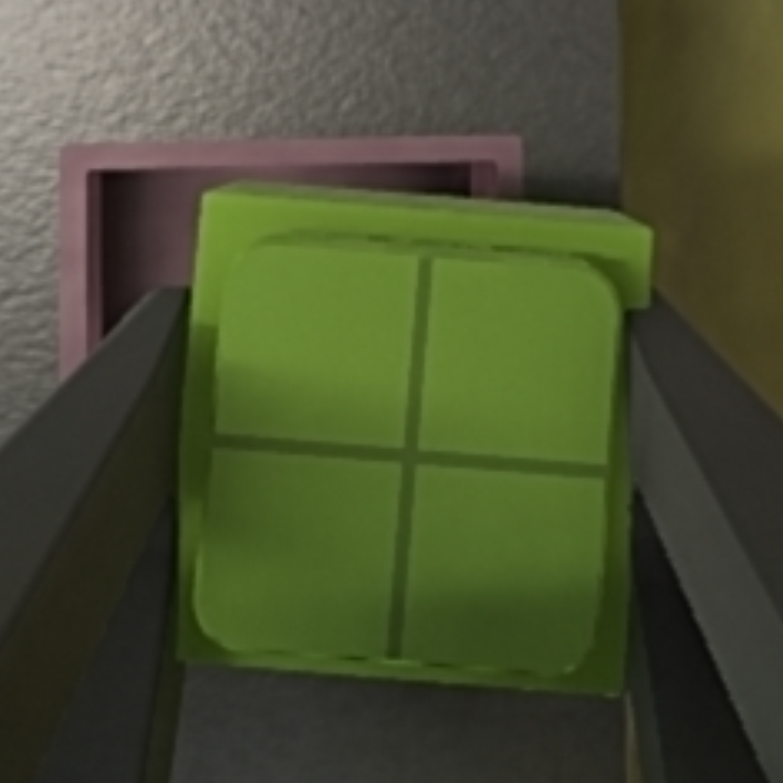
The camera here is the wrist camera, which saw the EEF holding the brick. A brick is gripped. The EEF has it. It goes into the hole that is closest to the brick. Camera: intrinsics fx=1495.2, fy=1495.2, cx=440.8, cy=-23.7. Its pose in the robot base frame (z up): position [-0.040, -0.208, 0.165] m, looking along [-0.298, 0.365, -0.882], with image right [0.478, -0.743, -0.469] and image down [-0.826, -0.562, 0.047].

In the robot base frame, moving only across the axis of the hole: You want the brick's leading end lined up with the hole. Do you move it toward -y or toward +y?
+y
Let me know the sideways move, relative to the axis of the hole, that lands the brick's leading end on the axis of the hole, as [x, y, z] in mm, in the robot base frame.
[-3.5, 6.5, 5.3]
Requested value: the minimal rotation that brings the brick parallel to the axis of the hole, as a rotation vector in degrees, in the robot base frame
[7, 1, -3]
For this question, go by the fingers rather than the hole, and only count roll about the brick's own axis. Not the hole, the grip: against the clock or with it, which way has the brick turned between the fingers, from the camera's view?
with
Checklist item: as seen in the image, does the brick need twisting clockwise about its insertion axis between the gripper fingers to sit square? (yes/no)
No
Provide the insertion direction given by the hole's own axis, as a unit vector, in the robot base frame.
[-0.39, 0.45, -0.81]
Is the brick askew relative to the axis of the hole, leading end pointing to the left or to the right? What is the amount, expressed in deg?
7 deg right
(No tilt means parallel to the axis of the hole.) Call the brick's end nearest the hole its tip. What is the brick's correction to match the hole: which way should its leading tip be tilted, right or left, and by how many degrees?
Left, 7 degrees
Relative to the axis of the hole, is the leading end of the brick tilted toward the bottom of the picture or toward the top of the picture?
Down
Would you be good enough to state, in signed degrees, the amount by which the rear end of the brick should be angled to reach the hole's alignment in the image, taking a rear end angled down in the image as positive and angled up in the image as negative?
+4°
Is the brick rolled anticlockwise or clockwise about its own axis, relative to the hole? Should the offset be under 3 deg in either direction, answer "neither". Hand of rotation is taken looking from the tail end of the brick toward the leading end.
Clockwise
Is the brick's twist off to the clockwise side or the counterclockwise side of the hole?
clockwise
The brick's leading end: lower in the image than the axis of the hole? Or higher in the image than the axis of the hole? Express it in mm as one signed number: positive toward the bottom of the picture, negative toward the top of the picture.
+0.5
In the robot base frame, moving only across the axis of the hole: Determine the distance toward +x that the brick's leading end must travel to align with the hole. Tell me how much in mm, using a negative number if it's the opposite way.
-3.5
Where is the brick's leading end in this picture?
(411, 390)
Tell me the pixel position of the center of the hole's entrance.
(296, 371)
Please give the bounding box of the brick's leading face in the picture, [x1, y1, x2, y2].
[198, 179, 617, 606]
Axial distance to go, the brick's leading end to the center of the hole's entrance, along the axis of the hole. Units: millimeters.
Hard to tell when looking along the axis: roughly 0 to 8 mm. A side view would settle it.
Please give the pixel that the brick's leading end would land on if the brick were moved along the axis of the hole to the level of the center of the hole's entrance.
(402, 373)
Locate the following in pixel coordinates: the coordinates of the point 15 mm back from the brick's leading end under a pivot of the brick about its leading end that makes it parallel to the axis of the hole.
(436, 441)
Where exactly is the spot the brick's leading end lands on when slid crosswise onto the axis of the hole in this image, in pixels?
(300, 388)
